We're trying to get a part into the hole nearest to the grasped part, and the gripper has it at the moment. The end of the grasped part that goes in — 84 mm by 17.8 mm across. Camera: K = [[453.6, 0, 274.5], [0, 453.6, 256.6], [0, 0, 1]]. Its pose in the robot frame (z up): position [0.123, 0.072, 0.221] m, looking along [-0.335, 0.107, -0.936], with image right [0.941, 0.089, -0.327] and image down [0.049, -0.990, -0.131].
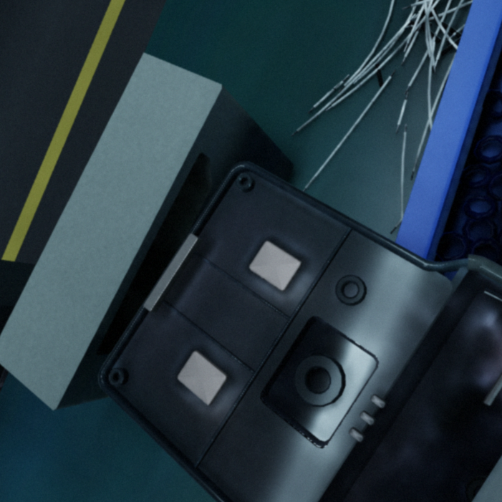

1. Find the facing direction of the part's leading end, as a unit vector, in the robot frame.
[-0.88, 0.47, -0.04]

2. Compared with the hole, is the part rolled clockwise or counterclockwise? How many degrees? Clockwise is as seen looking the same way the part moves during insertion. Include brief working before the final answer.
Across its leading end, its midline runs from [110, 375] to [245, 168]
Matched to the hole, that would run from [116, 375] to [241, 165]
So it's rolled about 4° clockwise
Answer: clockwise, 4°

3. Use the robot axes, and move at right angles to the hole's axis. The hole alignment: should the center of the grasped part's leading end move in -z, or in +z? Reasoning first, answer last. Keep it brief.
Move down in the image ≈ -1.0 mm, along [-0.40, -0.89, 0.19]
Move away from the camera ≈ 19.8 mm, along [-0.08, -0.17, -0.98]
z: -1.0 × 0.19 + 19.8 × -0.98 = -19.6 mm
Answer: -z

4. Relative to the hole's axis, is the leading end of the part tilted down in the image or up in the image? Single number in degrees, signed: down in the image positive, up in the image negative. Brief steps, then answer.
Leading end at [178, 272]
50 mm back along its center line: [299, 362]
If it were straight, that would be at [307, 352]
The difference has a component of 12.4 px down in the image
At about 3.53 px/mm, that's 12.4 / 3.53 = 3.5 mm
Its back end leans asin(3.5 / 50) = 4° that way, so its leading end points up in the image
Answer: -4

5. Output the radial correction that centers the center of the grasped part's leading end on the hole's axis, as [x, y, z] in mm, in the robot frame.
[-1.1, -2.5, -19.6]

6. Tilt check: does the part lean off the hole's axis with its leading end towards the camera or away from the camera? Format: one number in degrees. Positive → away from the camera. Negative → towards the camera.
2

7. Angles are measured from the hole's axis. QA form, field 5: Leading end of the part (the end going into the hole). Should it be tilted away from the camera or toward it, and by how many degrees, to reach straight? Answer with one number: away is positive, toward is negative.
-2°

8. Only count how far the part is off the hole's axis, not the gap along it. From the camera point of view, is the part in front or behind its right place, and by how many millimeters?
In front, 19.8 mm

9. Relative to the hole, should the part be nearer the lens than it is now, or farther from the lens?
Farther

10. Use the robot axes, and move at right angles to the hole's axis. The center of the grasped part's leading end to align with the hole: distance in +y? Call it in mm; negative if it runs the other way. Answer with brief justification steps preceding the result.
Move down in the image ≈ -1.0 mm, along [-0.40, -0.89, 0.19]
Move away from the camera ≈ 19.8 mm, along [-0.08, -0.17, -0.98]
y: -1.0 × -0.89 + 19.8 × -0.17 = -2.5 mm
Answer: -2.5

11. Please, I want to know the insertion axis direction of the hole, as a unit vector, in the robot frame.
[-0.91, 0.41, 0.00]
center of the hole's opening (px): [160, 257]
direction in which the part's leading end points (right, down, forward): [-0.77, -0.50, 0.38]

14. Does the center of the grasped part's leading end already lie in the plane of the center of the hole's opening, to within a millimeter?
no
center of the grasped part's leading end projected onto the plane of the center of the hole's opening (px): [132, 243]
